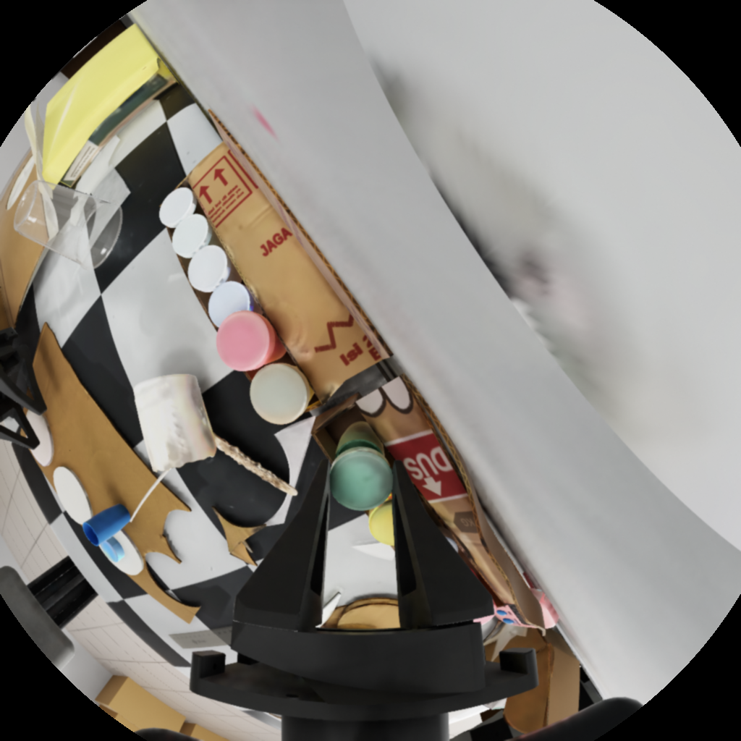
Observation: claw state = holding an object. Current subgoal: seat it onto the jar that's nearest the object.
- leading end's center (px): (360, 476)
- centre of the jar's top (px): (359, 462)
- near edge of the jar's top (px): (361, 439)
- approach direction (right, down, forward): [-0.01, -0.05, 1.00]
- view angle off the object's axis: 19.0°
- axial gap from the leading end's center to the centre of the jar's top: 4.6 mm
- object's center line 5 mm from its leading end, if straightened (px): (360, 480)
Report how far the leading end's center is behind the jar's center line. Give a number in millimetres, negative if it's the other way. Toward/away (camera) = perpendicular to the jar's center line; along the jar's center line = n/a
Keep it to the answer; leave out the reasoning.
5.4
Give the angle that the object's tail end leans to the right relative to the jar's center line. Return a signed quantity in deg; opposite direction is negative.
2.5
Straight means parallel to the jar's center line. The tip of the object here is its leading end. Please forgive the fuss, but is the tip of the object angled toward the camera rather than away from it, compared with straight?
No
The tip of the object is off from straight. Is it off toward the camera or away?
away
